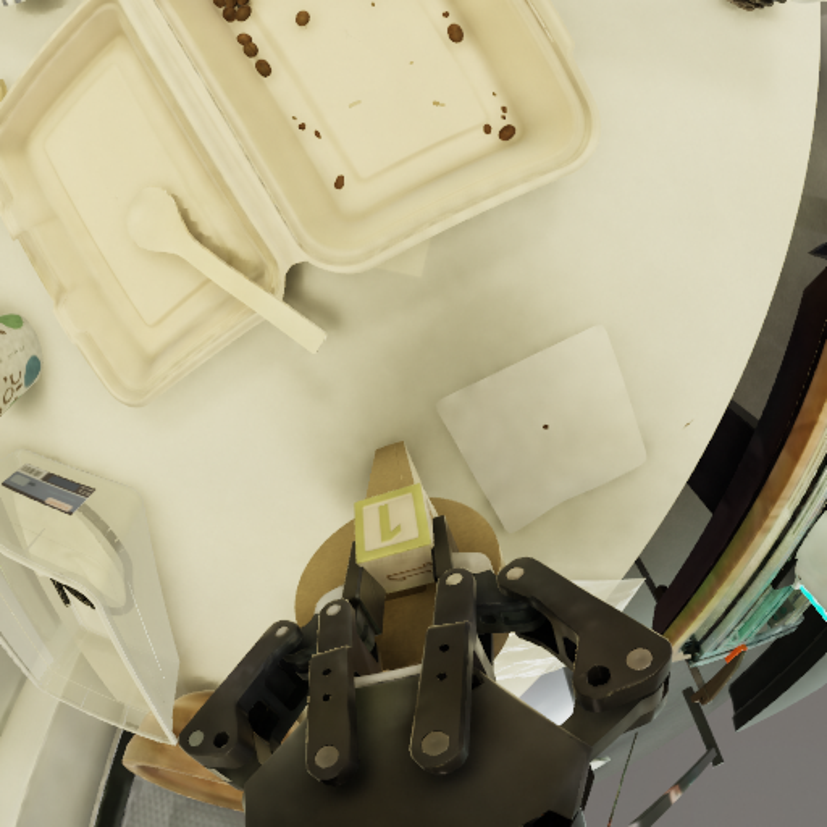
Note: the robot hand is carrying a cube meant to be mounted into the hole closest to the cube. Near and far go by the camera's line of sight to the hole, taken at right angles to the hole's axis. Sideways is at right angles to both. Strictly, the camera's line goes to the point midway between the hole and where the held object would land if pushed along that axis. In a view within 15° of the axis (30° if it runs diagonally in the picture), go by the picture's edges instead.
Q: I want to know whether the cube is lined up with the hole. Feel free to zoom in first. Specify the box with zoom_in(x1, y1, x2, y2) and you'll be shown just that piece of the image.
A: zoom_in(330, 450, 520, 640)
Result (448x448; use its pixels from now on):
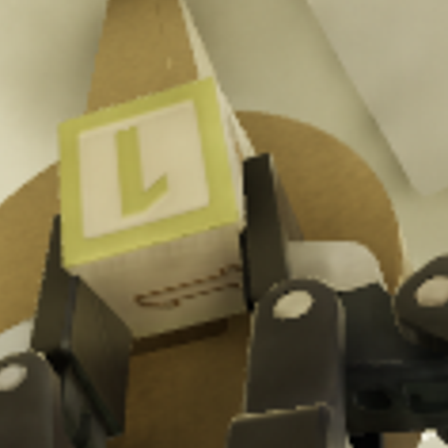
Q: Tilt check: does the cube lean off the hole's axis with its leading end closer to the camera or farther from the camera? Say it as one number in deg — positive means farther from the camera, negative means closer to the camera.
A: 11
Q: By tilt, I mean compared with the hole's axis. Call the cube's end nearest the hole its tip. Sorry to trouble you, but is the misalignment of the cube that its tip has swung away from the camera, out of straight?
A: Yes
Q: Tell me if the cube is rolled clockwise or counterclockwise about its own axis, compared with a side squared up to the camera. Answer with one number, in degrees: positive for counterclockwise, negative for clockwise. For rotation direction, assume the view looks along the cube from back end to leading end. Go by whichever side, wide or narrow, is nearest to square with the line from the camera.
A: -21
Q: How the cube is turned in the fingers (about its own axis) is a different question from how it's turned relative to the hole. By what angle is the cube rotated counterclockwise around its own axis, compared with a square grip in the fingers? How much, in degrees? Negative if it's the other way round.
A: -1
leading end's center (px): [201, 251]
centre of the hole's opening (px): [143, 286]
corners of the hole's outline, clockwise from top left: [70, 244], [216, 204], [228, 333], [63, 371]
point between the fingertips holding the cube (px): [181, 225]
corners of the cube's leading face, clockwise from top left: [121, 206], [263, 165], [291, 301], [134, 342]
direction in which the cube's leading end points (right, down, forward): [0.31, 0.72, 0.62]
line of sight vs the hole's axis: 45°
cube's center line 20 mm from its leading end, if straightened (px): [163, 179]
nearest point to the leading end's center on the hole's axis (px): [135, 273]
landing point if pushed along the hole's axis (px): [207, 264]
